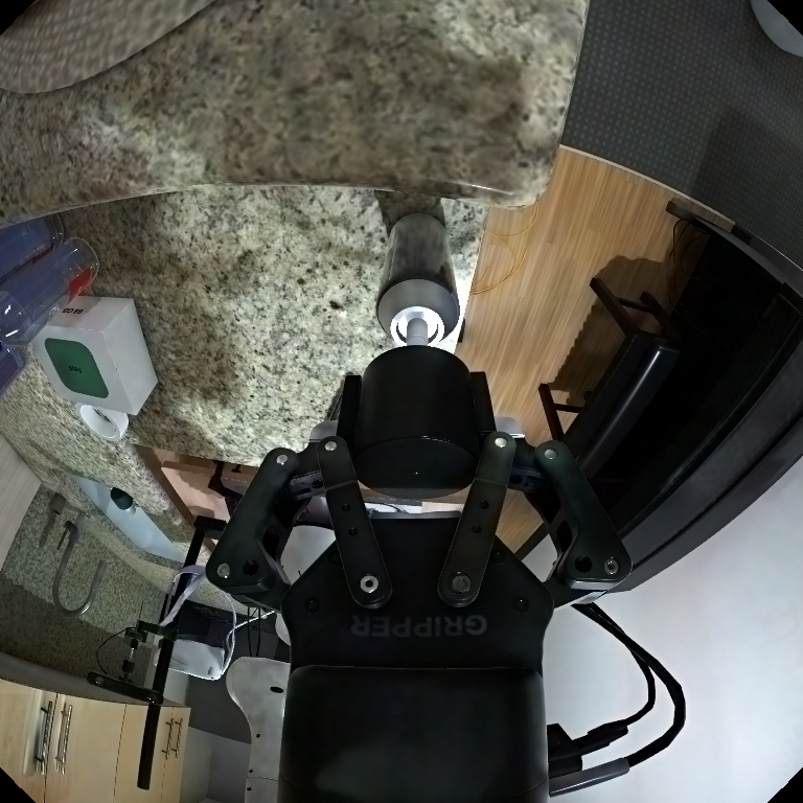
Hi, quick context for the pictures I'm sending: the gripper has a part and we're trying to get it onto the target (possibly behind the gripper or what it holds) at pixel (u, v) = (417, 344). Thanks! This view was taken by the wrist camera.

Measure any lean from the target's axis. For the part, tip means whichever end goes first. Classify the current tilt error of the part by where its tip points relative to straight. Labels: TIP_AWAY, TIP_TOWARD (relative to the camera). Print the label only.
TIP_TOWARD

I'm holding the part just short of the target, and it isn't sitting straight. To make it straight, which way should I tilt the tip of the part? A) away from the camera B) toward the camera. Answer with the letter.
A
